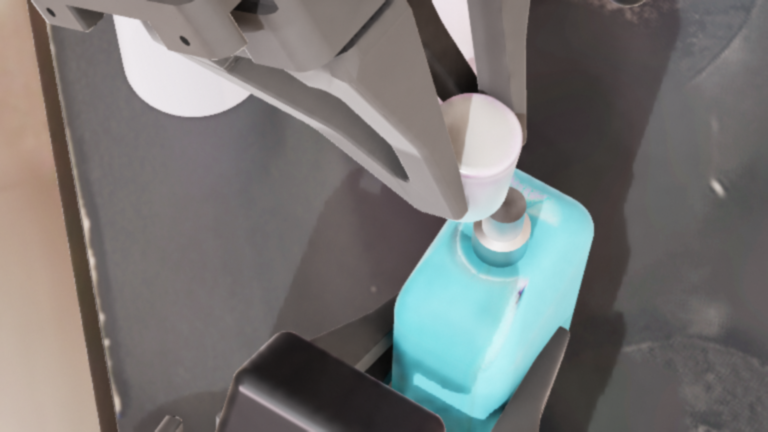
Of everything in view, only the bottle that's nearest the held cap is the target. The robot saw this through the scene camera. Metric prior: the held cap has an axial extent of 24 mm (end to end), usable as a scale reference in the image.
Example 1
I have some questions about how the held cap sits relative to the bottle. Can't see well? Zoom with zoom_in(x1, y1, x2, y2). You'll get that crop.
zoom_in(340, 90, 550, 300)
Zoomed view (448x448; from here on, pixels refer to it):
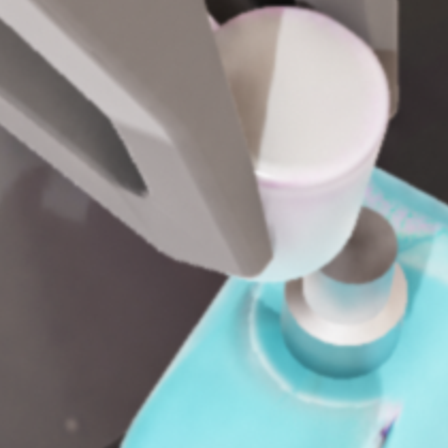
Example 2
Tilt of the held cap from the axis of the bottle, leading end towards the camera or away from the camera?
away
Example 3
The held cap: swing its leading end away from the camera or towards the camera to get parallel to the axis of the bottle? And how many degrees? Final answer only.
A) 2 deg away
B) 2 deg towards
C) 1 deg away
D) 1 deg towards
B
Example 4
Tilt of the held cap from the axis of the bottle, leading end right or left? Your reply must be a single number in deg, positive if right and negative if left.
-4
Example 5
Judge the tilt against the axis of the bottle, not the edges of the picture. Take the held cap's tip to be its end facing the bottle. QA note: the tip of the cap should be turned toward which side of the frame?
Right
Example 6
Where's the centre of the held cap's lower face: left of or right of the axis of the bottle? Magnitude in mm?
left, 10.5 mm
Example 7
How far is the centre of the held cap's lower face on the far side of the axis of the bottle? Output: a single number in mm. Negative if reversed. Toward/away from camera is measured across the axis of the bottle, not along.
0.2
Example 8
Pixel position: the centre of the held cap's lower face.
[262, 193]
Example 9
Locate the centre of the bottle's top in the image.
[353, 244]
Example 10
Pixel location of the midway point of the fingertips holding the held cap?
[286, 187]
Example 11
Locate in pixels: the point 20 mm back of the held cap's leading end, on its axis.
[284, 110]
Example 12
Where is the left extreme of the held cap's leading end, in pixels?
[166, 178]
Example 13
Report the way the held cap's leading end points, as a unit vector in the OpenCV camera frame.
[-0.08, 0.41, 0.91]
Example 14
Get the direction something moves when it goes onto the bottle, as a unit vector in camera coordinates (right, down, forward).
[-0.01, 0.45, 0.89]
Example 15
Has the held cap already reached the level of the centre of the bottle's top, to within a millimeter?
no
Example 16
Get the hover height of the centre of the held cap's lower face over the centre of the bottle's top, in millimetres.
8.9 mm
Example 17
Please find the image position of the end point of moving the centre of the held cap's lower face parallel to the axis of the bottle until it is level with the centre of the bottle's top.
[258, 231]
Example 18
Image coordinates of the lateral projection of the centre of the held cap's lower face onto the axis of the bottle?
[358, 207]
